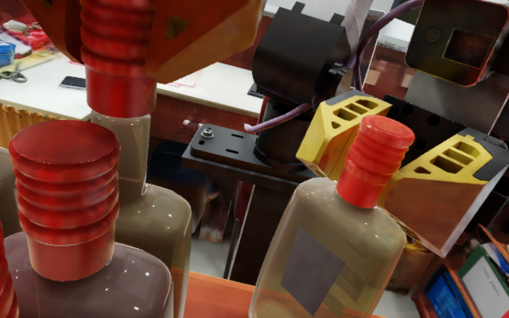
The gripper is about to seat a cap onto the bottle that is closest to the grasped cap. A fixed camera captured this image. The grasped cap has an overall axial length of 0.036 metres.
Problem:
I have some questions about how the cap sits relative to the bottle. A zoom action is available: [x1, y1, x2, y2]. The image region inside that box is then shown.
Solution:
[50, 20, 220, 190]
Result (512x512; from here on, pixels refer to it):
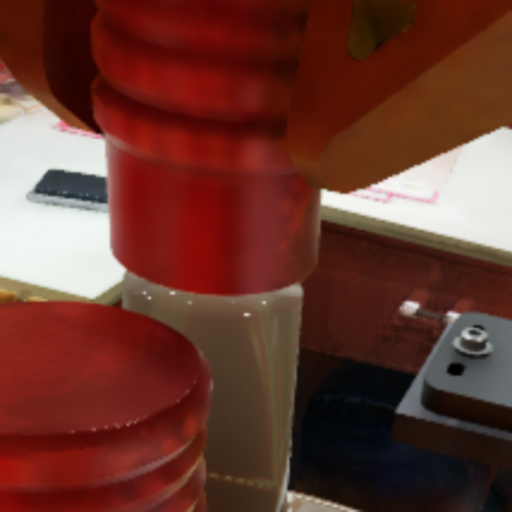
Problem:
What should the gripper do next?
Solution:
It's lined up and straight, so guide it straight on.
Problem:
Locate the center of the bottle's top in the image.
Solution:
(215, 284)
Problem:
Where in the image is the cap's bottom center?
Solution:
(217, 254)
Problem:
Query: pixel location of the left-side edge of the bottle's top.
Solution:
(121, 277)
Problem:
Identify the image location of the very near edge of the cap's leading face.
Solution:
(216, 300)
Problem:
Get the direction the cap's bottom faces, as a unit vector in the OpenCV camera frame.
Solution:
[-0.22, 0.83, 0.52]
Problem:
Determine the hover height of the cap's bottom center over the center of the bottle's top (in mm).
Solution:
3.6
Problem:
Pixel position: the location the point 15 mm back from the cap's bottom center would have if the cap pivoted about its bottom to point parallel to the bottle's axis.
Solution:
(221, 117)
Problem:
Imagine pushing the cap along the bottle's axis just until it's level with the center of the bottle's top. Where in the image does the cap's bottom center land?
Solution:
(216, 285)
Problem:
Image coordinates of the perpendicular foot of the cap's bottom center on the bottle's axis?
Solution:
(216, 253)
